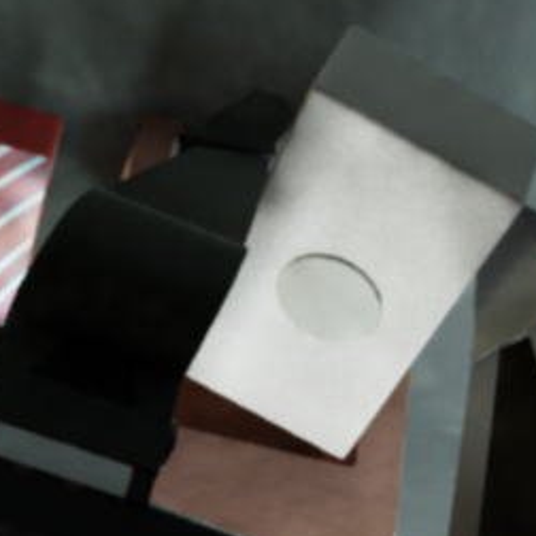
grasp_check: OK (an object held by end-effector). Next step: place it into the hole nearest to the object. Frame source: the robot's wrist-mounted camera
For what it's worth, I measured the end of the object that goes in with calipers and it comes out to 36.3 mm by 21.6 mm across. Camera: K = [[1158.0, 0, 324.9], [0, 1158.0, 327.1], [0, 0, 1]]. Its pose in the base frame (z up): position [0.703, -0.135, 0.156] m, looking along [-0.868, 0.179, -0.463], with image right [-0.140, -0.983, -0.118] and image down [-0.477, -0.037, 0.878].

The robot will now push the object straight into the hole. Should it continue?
No. Tilt the object's back end 3 deg left and 14 deg down in the image, pivoting on its leading end. Turn it 18 deg counterclockwise, as seen from its back end. Move the object 1 mm right and 2 mm up in the image. Then slide it straight in.

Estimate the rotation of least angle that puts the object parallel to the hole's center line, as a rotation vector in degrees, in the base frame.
[-7, -13, 1]

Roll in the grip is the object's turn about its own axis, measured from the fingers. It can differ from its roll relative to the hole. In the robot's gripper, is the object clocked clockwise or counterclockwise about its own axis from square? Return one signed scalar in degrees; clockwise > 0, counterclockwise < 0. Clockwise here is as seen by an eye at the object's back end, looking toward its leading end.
+12

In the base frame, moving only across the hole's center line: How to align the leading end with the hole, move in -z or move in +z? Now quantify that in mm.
-z, 2 mm

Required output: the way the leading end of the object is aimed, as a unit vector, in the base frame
[-0.85, 0.46, 0.25]

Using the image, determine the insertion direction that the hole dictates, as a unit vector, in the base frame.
[-0.89, 0.46, 0.00]

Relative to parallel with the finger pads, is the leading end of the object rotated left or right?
right

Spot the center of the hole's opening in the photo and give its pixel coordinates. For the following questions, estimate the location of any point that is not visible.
(271, 389)

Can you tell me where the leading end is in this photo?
(278, 380)

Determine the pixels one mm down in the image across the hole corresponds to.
4.5

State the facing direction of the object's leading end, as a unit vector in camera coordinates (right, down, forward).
[-0.37, 0.61, 0.70]

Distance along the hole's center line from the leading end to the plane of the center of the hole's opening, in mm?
9 mm

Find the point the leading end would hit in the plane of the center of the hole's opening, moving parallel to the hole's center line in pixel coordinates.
(264, 396)

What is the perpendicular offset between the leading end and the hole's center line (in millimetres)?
2 mm
